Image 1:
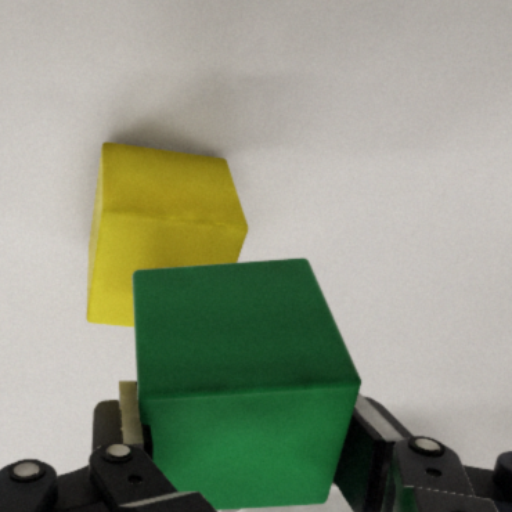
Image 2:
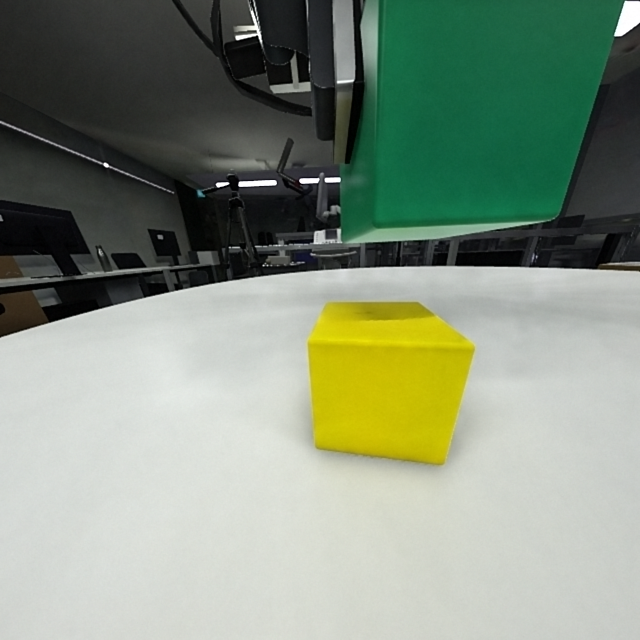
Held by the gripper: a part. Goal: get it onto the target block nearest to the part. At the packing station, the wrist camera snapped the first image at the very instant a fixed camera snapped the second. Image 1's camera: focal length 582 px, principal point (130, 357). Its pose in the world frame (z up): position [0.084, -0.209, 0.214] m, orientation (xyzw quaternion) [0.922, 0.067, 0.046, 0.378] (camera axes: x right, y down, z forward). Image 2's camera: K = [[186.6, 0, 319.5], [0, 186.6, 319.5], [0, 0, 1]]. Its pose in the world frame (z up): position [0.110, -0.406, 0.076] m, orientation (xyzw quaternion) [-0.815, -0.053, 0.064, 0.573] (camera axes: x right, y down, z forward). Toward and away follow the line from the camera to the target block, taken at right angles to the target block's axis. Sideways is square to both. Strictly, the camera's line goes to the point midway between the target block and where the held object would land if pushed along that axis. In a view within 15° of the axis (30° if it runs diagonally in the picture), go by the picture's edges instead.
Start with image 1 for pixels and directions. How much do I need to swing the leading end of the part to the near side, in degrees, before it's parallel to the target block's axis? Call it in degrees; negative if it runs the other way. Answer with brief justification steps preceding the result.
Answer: Leading end at (216, 327)
30 mm back along its center line: (231, 399)
If it were straight, that would be at (232, 400)
The difference has a component of 1.8 px to the near side
At about 2.36 px/mm, that's 1.8 / 2.36 = 0.8 mm
Its rear end leans asin(0.8 / 30) = 2° that way, so its leading end points to the far side
Answer: 2

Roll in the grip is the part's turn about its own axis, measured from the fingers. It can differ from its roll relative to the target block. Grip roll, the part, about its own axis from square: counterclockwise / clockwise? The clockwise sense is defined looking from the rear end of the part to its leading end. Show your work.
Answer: Across its leading end, its midline runs from (136, 333) to (297, 322)
Square in the fingers, that would run from (136, 328) to (296, 327)
So it's rolled about 5° counterclockwise
Answer: counterclockwise

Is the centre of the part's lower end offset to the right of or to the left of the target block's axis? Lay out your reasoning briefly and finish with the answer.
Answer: Leading end at (216, 327), target block at (162, 279)
Gap along the axis ≈ 30.1 mm
Pushed straight on, it lands at (204, 270)
Its miss has a component of 42.9 px right
Scale that way ≈ 2.88 px/mm
Offset = 42.9 / 2.88 = 14.9 mm
Answer: right

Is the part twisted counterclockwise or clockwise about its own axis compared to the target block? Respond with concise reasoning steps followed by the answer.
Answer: Across its leading end, its midline runs from (136, 333) to (297, 322)
Matched to the target block, that would run from (137, 319) to (293, 336)
So it's rolled about 13° counterclockwise
Answer: counterclockwise

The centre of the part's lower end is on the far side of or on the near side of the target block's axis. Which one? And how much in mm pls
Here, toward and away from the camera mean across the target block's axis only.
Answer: near side, 0.7 mm
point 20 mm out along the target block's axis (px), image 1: (167, 316)
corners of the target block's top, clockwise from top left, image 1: (102, 208), (250, 227), (212, 337), (85, 324)
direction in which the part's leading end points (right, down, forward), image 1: [-0.03, -0.69, 0.73]
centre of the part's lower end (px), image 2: (416, 235)
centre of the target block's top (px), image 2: (376, 315)
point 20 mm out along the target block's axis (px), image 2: (379, 265)
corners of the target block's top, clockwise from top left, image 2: (325, 301), (419, 300), (480, 344), (305, 339)
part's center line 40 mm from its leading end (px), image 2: (430, 96)
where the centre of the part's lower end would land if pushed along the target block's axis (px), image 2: (407, 311)

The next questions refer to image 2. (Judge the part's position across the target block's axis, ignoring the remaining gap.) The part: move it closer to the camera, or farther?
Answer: Closer

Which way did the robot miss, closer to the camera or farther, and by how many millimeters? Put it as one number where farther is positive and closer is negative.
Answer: +8.6 mm
